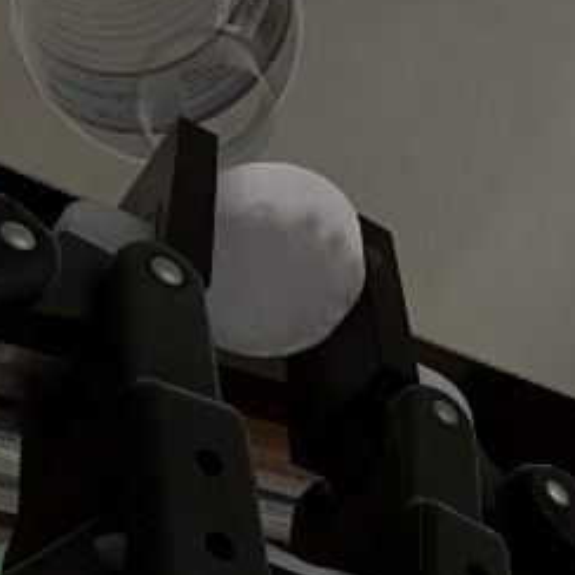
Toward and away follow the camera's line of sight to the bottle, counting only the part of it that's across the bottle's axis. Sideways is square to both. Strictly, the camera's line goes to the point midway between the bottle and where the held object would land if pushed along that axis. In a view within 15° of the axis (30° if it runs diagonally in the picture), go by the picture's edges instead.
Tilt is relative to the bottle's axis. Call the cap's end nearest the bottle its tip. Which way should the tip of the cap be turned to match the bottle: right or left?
Left
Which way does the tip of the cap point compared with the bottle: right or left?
Right
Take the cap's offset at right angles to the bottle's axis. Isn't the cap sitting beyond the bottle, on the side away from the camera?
Yes
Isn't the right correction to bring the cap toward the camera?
Yes
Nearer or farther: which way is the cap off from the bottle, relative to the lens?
Farther
